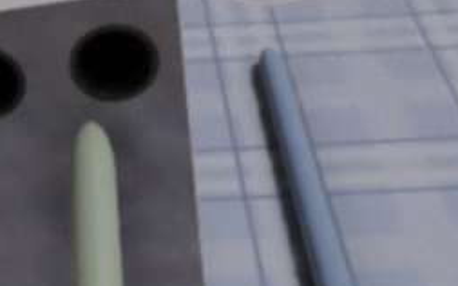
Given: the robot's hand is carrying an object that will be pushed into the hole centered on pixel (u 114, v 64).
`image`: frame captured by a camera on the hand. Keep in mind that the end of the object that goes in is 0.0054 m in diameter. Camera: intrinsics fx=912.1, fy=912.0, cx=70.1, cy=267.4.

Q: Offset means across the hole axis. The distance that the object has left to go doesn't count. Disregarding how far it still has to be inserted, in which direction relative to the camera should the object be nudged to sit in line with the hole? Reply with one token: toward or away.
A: toward
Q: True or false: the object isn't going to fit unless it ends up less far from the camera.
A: True
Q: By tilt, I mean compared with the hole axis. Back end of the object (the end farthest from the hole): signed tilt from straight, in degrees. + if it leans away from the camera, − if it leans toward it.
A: 13.7°
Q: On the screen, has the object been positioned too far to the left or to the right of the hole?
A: It has been positioned too far to the left.
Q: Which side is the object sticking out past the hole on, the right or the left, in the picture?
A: left
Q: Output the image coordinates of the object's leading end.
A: (90, 124)
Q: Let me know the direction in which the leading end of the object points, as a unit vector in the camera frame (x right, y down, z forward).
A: [-0.02, -0.86, 0.51]
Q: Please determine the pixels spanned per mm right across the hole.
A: 8.8
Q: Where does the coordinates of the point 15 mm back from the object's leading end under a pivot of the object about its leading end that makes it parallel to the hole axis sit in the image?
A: (93, 208)
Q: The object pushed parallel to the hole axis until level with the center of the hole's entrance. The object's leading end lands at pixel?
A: (90, 116)
